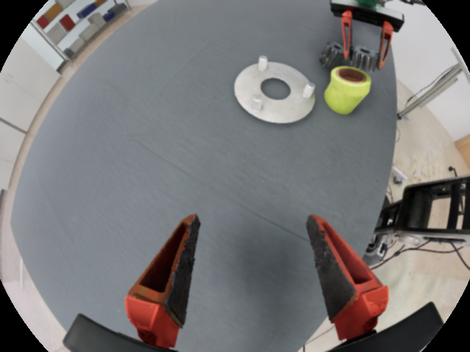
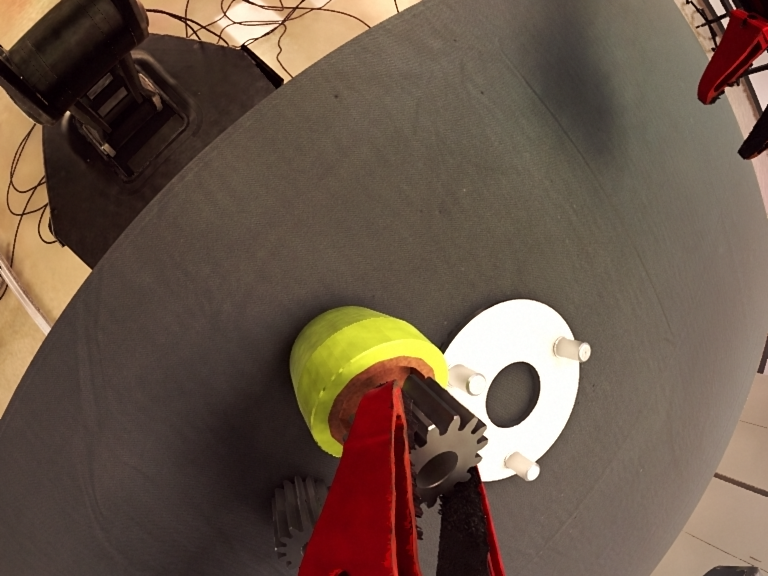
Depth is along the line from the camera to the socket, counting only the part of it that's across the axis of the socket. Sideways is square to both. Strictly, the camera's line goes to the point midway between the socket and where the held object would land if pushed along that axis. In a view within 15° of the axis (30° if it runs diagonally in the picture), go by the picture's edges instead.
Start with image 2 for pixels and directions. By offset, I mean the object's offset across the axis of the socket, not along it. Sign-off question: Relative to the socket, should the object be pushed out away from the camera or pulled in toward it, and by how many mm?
Out away from the camera, 18.0 mm
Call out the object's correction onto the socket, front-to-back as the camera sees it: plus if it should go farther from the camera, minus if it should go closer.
+18.0 mm
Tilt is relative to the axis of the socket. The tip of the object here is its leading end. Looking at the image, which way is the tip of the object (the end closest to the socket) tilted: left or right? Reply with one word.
left
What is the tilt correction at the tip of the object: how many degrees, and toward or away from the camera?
5° toward the camera
